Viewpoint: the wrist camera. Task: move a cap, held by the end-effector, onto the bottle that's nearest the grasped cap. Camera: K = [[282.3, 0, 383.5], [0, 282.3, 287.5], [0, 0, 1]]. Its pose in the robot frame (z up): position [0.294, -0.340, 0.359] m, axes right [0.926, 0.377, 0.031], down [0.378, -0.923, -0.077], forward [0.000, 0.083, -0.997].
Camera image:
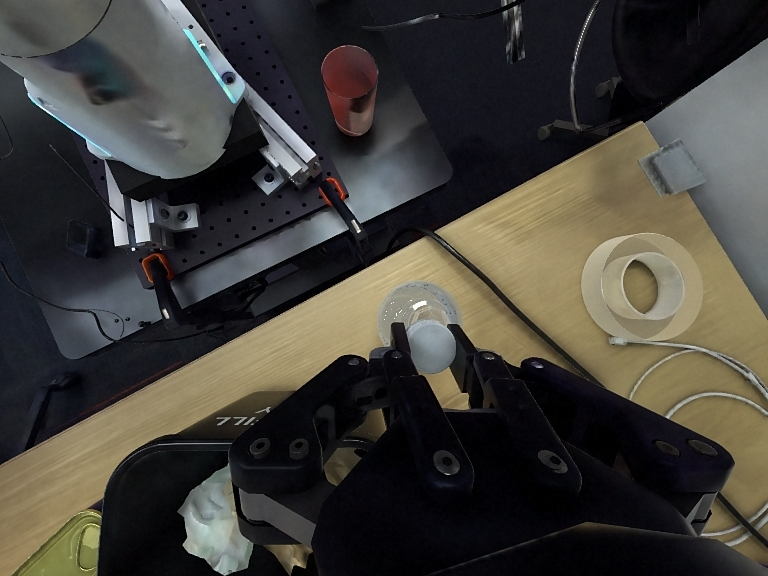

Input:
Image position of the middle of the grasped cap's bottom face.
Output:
(426, 344)
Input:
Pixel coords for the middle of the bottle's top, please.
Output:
(431, 325)
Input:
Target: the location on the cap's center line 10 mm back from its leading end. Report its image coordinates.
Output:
(430, 347)
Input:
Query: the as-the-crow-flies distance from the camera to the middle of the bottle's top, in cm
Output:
17.2 cm
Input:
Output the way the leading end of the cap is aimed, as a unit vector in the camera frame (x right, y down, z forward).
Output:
[-0.04, 0.00, 1.00]
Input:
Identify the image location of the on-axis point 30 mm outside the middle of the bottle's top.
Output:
(444, 329)
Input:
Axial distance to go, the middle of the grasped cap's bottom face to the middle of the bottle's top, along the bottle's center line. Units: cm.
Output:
Can't tell exactly when looking along the axis: about 0.30 to 2.20 cm. A look from the side would help.
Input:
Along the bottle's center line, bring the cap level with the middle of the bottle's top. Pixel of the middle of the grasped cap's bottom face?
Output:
(424, 342)
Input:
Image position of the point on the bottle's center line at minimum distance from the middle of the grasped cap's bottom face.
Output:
(434, 326)
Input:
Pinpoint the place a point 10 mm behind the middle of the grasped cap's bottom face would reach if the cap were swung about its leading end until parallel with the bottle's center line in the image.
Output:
(430, 346)
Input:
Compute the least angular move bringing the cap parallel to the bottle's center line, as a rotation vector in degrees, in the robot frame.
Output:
[-4, -2, 0]
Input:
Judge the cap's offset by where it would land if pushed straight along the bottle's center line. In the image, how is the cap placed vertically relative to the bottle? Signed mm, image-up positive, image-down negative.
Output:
-9.8 mm
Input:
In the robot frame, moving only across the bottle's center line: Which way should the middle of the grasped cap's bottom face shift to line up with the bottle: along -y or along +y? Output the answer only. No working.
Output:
+y
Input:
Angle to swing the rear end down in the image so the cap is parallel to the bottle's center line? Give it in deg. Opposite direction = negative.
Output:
-4
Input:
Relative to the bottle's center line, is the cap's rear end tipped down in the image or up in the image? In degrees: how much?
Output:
4 deg down
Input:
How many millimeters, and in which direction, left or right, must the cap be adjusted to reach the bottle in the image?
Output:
4.7 mm, right
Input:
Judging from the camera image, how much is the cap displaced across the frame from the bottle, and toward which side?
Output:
4.7 mm toward the left
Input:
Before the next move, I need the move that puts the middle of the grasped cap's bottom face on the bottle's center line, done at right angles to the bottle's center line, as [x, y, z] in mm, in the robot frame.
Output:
[0.7, 10.8, 0.0]
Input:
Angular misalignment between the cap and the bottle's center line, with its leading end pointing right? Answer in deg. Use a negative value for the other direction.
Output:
0
